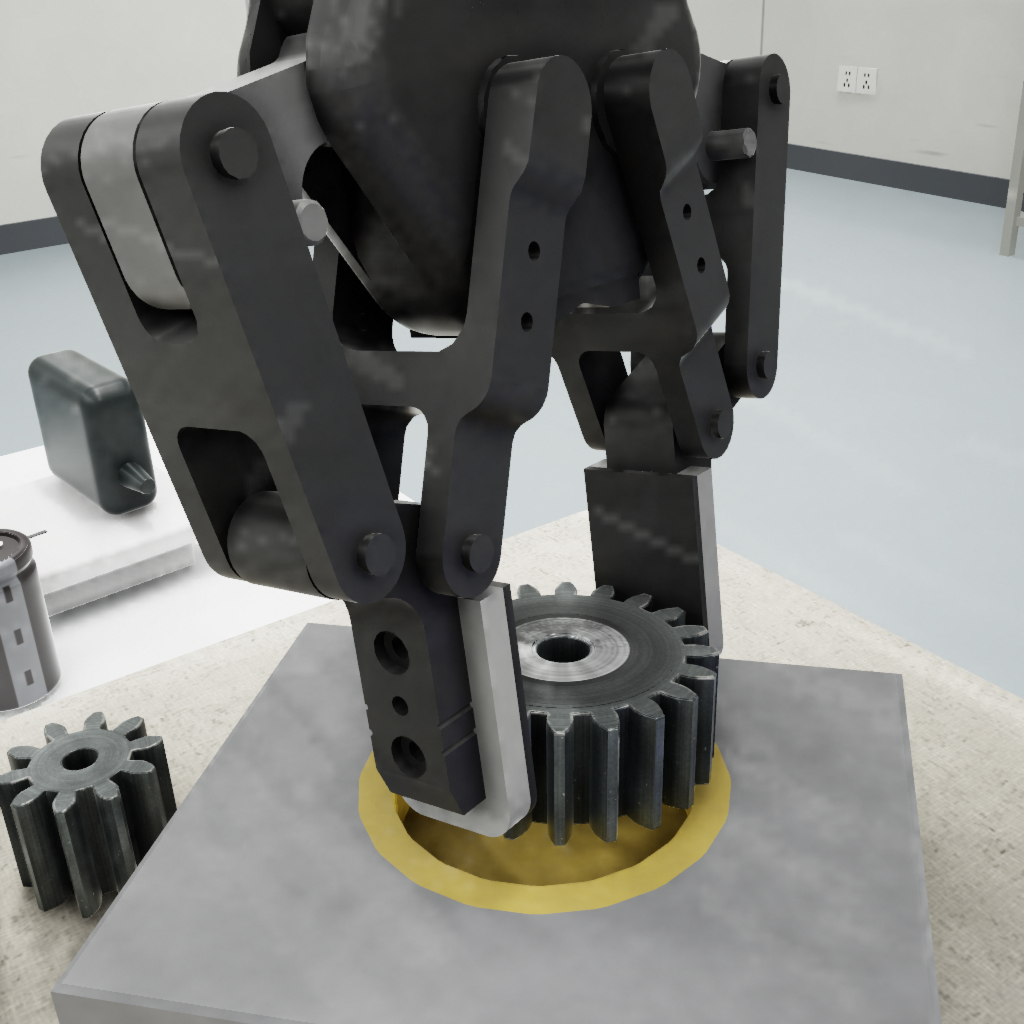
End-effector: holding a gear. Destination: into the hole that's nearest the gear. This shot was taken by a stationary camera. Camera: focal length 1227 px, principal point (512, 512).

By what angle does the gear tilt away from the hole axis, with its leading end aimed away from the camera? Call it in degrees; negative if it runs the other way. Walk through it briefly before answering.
If it were straight, the gear would be seen about 53° from end-on
It's seen about 56° from end-on
Its tail end leans 56 - 53 = 3° away from the camera, so its leading end points toward the camera
=> -3
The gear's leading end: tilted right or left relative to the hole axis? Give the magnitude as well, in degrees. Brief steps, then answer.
Leading end at (563, 752)
20 mm back along its center line: (563, 648)
If it were straight, that would be at (561, 653)
The difference has a component of 2.2 px right
At about 6.15 px/mm, that's 2.2 / 6.15 = 0.4 mm
Its tail end leans asin(0.4 / 20) = 1° that way, so its leading end points left
=> left, 1 deg
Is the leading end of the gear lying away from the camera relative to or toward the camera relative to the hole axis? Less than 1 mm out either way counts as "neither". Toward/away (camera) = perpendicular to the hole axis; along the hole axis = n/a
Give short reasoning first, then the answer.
Leading end at (563, 752), hole at (543, 777)
Gap along the axis ≈ 3.3 mm
Pushed straight in, it lands at (563, 768)
Its miss has a component of 8.9 px away from the camera
Scale that way ≈ 3.73 px/mm
Offset = 8.9 / 3.73 = 2.4 mm
=> away
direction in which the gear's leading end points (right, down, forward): [0.02, 0.92, 0.38]
